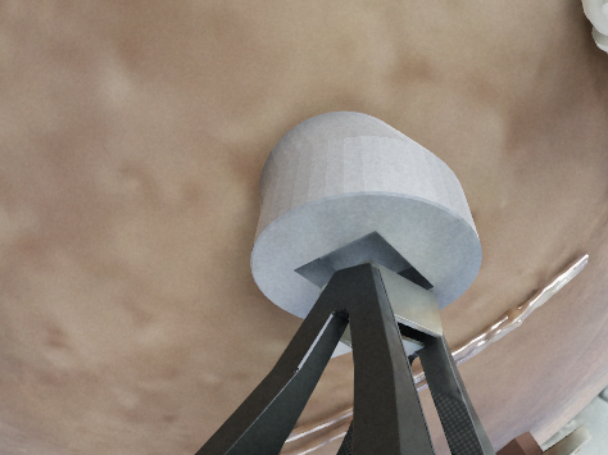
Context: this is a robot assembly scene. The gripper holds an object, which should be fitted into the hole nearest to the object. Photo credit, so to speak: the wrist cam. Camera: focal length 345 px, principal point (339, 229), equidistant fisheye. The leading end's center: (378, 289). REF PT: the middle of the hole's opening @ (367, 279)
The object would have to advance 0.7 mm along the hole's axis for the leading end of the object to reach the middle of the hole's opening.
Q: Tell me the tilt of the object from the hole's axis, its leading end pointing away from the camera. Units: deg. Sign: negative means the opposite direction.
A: -1
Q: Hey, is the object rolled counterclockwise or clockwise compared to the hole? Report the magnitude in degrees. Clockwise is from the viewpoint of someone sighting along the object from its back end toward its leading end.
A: counterclockwise, 11 degrees
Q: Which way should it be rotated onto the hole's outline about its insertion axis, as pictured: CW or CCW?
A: CW
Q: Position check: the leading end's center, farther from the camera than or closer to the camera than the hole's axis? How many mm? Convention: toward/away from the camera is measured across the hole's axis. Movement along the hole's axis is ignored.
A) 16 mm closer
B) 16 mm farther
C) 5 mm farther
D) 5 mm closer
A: C
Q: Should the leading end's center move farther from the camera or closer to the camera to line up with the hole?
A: closer
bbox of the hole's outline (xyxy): [293, 230, 434, 314]
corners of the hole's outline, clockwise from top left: (293, 270), (375, 230), (434, 287), (361, 314)
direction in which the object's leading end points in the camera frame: [0.02, -0.76, 0.65]
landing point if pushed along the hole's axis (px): (378, 287)
